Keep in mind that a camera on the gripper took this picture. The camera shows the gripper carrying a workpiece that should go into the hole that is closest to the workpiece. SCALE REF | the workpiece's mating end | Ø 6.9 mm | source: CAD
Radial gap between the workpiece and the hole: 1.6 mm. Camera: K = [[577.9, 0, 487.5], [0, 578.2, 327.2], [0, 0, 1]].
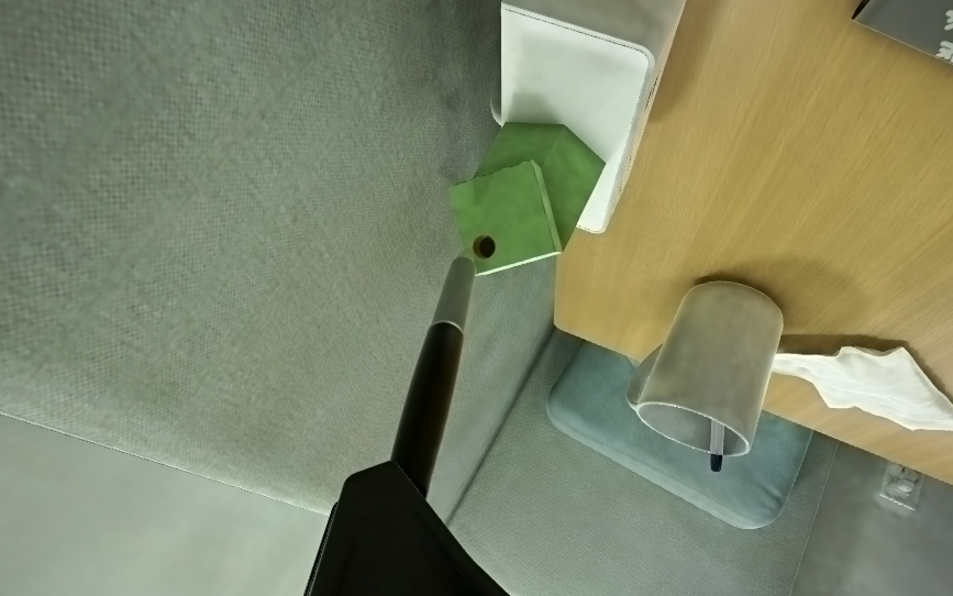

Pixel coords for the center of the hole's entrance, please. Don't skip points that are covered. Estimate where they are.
(483, 246)
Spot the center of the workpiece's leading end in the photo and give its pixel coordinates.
(468, 248)
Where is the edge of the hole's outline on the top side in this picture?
(483, 235)
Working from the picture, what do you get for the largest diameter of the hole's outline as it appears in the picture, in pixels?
23 px
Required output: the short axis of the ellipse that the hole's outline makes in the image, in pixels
22 px
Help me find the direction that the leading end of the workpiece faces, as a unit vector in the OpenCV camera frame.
[0.08, -0.53, 0.84]
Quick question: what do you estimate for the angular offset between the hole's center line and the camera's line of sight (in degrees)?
14°
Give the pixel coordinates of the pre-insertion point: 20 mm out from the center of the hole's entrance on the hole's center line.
(472, 245)
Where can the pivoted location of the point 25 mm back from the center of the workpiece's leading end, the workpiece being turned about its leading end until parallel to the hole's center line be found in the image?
(450, 247)
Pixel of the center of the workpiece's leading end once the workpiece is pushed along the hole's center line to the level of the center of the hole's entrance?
(478, 249)
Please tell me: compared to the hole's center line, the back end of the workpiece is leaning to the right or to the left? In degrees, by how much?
right, 8°
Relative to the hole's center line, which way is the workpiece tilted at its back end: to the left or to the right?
right
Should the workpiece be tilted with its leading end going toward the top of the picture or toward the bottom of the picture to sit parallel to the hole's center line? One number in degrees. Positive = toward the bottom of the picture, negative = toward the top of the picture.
26
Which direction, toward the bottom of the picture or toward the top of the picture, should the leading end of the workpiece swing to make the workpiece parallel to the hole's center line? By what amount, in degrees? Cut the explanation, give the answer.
down, 26°
